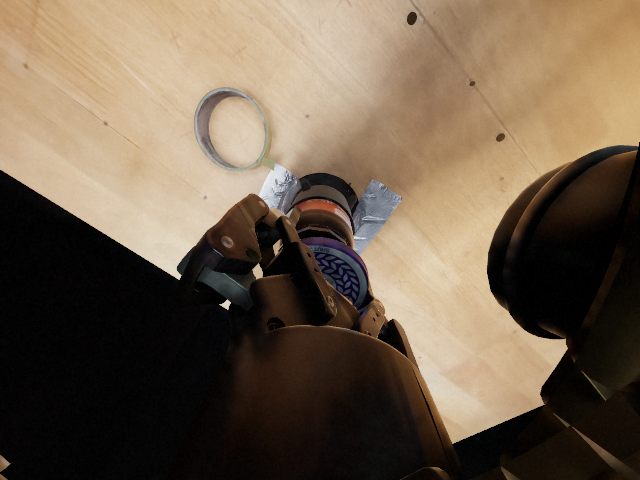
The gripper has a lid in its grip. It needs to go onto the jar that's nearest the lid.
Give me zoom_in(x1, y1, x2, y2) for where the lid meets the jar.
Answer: zoom_in(240, 190, 380, 330)
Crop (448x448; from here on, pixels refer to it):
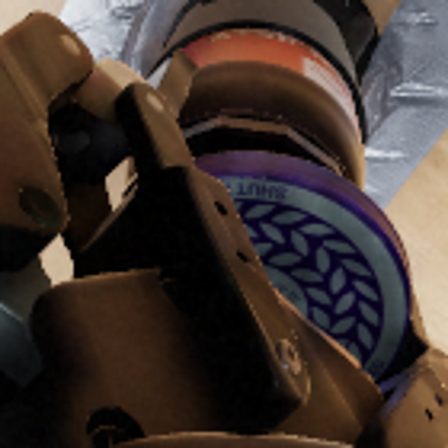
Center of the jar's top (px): [237, 238]
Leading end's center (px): [252, 289]
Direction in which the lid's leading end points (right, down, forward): [0.07, -0.45, 0.89]
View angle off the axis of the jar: 31°
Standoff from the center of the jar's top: 25.7 mm
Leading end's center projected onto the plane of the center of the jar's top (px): [256, 229]

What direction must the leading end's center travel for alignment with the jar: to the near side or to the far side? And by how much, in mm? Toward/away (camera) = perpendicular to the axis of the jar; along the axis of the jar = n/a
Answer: Far side, 3.0 mm

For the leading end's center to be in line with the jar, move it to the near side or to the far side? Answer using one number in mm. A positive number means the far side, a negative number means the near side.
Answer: 3.0

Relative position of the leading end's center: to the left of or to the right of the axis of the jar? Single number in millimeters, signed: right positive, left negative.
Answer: 4.6

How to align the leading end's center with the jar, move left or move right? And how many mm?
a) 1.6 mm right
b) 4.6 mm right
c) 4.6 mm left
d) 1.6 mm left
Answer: c

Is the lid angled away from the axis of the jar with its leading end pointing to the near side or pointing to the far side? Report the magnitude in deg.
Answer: Near side, 3°

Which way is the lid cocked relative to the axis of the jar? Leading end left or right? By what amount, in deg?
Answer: Right, 2°
